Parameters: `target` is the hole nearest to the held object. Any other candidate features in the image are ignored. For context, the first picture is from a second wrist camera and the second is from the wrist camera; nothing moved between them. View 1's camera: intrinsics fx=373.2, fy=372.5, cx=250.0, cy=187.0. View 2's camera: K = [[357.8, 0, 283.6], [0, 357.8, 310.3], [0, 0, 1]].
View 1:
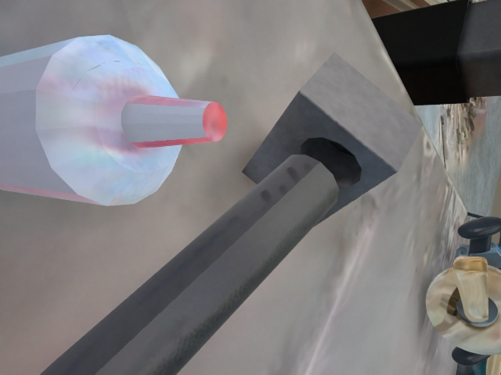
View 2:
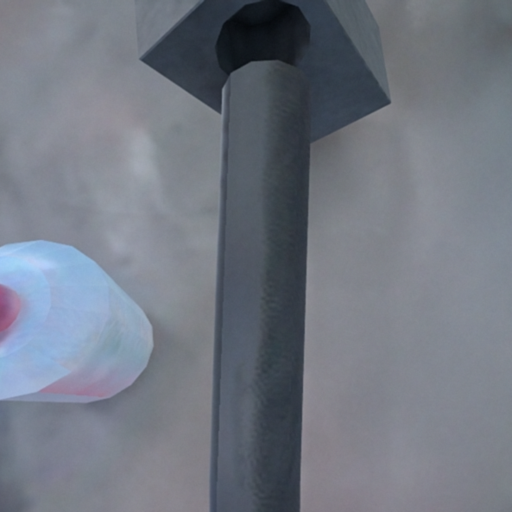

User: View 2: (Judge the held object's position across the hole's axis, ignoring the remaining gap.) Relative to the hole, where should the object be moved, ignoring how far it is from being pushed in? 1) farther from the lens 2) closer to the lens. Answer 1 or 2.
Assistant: 2
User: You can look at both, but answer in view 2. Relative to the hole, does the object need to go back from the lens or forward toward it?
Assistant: Forward toward the lens, 4.2 mm.
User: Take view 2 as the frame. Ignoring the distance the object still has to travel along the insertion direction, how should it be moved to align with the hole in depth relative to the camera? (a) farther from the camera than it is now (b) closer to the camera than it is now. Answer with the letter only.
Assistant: b
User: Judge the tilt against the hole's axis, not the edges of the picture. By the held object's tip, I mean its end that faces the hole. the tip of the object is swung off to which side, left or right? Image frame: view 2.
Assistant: right
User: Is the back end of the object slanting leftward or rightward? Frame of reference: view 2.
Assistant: It slants leftward.
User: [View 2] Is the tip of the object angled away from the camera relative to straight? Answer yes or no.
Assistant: no
